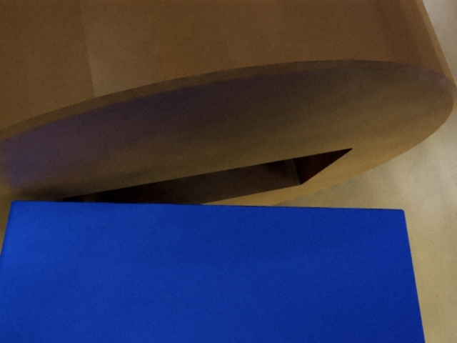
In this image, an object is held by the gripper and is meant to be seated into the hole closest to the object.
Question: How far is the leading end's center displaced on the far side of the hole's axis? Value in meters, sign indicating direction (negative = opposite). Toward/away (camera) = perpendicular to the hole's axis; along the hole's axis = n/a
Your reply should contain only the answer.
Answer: -0.014
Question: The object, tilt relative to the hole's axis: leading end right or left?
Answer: Right
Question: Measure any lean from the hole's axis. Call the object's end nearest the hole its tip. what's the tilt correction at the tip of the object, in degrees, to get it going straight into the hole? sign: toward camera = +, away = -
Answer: +8°
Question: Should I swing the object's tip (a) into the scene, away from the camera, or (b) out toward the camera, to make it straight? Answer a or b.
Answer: b
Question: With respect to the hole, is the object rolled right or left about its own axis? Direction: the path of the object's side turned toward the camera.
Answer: Left
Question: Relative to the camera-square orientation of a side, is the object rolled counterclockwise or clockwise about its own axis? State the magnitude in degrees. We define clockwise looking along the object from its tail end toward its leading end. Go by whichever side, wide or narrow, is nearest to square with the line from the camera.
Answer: Clockwise, 1 deg
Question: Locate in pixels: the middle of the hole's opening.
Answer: [200, 191]
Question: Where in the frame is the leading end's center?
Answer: [210, 228]
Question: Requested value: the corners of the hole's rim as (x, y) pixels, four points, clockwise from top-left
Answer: [35, 203], [354, 147], [301, 184], [67, 229]
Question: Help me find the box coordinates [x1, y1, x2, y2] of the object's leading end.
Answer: [9, 199, 406, 248]
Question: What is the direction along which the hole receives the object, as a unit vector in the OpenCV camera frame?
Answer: [-0.23, -0.95, 0.24]
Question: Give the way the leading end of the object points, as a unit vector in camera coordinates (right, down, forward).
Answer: [0.00, -0.93, 0.38]
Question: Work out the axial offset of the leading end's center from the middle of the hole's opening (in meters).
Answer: 0.010 m
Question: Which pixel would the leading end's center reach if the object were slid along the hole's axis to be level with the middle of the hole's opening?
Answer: [199, 177]
